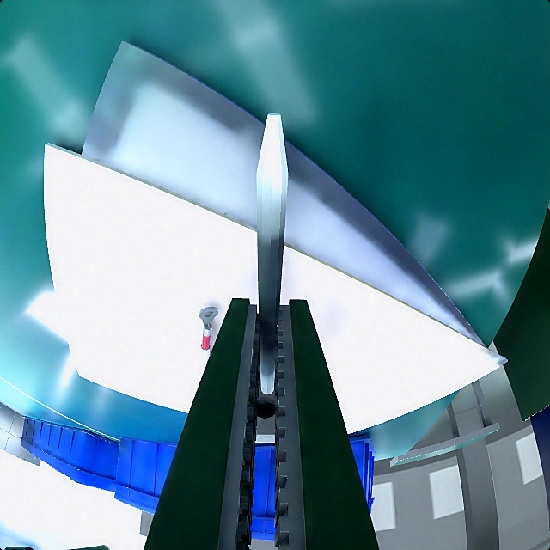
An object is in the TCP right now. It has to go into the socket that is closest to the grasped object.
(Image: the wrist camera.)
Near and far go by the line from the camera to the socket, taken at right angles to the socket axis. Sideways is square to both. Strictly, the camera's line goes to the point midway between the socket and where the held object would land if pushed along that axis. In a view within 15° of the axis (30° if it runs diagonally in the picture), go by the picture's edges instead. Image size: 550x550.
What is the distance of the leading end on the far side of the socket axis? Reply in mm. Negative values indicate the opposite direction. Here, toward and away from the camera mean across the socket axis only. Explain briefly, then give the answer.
Leading end at (267, 389), socket at (265, 407)
Gap along the axis ≈ 14.8 mm
Pushed straight in, it lands at (271, 400)
Its miss has a component of 4.6 px away from the camera
Scale that way ≈ 1.94 px/mm
Offset = 4.6 / 1.94 = 2.4 mm
Answer: 2.4
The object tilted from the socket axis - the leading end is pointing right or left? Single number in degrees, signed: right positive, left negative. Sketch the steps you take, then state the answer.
Leading end at (267, 389)
50 mm back along its center line: (268, 322)
If it were straight, that would be at (245, 324)
The difference has a component of 22.1 px right
At about 3.65 px/mm, that's 22.1 / 3.65 = 6.1 mm
Its rear end leans asin(6.1 / 50) = 7° that way, so its leading end points left
Answer: -7
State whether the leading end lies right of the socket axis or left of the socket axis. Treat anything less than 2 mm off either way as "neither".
Right
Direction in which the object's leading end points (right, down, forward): [-0.03, 0.72, 0.69]
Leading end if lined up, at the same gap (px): (260, 397)
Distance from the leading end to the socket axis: 4.5 mm
